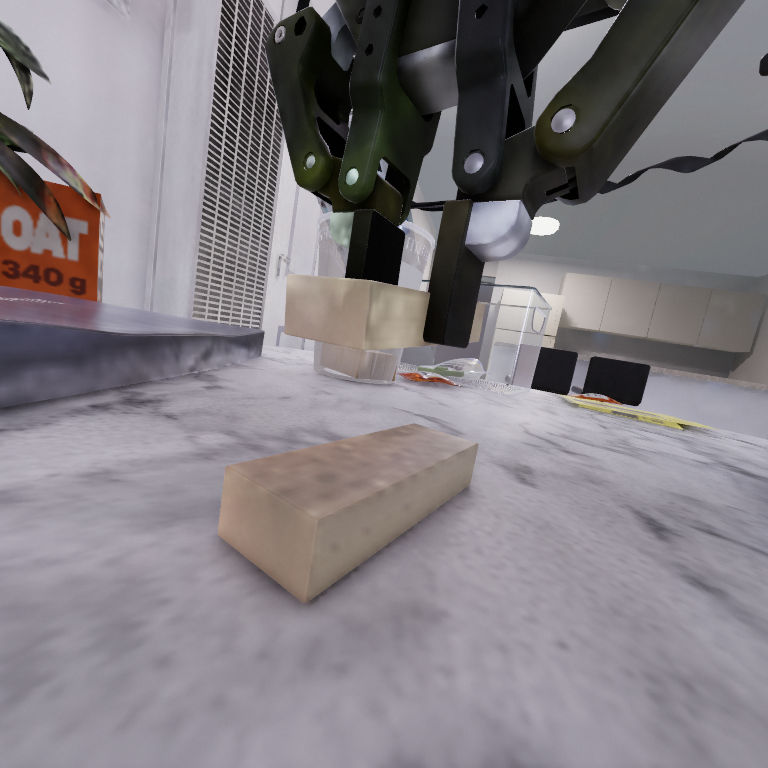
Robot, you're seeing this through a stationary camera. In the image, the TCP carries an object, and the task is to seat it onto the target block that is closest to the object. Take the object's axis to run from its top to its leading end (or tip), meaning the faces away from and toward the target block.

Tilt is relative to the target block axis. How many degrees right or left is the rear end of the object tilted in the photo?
2.7° left.

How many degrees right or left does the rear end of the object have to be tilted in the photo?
2.7° right.

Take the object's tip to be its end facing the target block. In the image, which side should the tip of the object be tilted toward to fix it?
Left

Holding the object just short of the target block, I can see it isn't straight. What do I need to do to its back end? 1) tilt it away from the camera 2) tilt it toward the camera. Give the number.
1

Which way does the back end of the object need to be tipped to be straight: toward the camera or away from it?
The back end needs to be tipped away from the camera.

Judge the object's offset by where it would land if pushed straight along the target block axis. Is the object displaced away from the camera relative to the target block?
Yes

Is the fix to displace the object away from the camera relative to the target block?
No
